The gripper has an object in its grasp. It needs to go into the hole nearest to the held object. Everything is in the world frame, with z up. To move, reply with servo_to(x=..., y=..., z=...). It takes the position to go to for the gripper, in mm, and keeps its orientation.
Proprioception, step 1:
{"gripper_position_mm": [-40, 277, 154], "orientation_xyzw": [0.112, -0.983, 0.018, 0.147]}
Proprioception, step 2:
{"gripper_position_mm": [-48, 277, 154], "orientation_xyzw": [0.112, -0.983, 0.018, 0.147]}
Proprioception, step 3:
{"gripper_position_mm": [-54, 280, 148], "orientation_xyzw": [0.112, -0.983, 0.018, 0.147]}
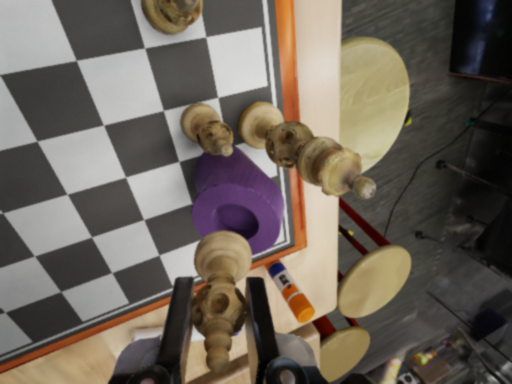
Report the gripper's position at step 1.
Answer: [-40, 277, 154]
